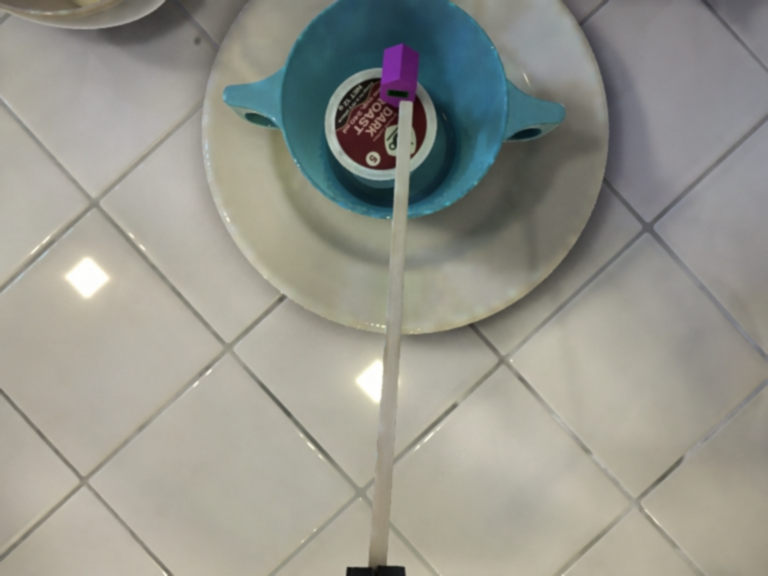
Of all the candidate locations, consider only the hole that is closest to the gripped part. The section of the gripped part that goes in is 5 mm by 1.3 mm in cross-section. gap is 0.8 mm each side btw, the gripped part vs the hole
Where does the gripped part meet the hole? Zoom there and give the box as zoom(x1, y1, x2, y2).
zoom(350, 60, 460, 170)
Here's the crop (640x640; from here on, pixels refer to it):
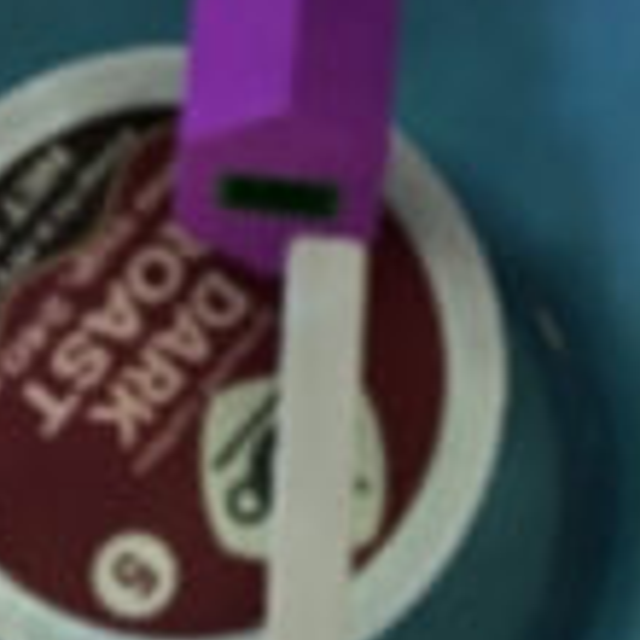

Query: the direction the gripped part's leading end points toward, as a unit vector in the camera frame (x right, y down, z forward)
[0.07, -0.95, 0.32]

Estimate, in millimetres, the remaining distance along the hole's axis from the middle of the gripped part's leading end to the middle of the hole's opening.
4.9 mm

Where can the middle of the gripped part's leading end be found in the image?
x=327, y=244

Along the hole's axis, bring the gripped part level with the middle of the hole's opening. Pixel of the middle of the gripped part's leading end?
x=332, y=181

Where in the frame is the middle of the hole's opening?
x=278, y=196

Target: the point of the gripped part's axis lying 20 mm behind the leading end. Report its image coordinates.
x=309, y=516

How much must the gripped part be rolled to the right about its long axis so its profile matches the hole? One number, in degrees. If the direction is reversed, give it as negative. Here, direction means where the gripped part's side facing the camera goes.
0

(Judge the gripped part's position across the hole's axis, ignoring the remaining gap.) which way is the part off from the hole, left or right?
right

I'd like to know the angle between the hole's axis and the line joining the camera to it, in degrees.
49 degrees

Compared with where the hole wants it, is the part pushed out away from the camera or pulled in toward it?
Pulled in

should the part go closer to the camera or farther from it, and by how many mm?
farther from the camera, 1.7 mm
